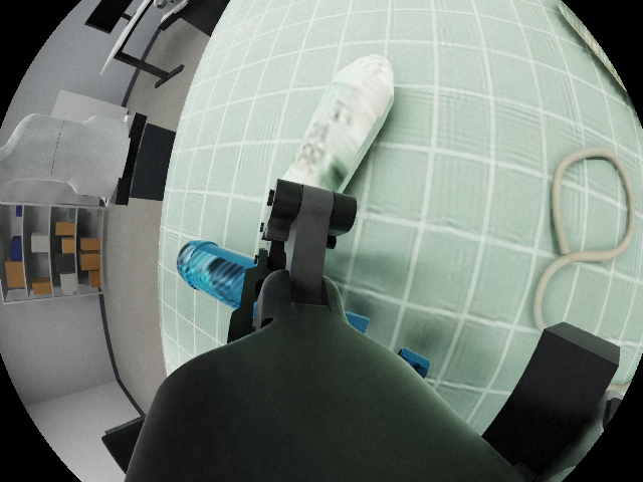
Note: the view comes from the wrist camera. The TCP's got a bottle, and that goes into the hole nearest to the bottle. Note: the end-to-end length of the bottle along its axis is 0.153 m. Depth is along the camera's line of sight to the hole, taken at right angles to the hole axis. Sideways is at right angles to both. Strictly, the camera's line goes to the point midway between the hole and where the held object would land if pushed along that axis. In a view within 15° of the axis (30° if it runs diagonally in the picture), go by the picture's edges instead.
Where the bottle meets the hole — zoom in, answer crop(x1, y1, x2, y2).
crop(330, 270, 440, 380)
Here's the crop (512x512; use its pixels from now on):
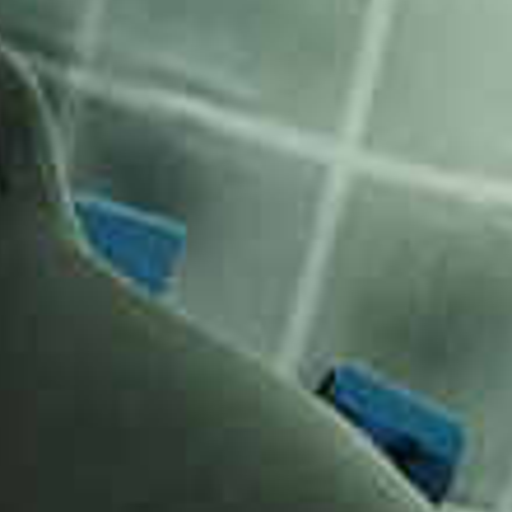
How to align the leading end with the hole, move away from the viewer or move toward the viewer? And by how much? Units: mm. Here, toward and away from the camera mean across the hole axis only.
Hard to tell from this view: somewhere between 16.0 mm toward and 2.0 mm away. A closer look or another angle would help.
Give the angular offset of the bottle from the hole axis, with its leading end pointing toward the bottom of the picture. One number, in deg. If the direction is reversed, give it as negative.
-10
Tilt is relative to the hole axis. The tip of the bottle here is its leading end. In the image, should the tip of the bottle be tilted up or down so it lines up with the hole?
down
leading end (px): [169, 277]
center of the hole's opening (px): [305, 422]
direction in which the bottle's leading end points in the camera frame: [0.91, 0.24, -0.33]
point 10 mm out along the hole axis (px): [237, 388]
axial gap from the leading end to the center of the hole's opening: 24.9 mm
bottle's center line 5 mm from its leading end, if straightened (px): [135, 259]
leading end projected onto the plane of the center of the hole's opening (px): [336, 362]
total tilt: 10°
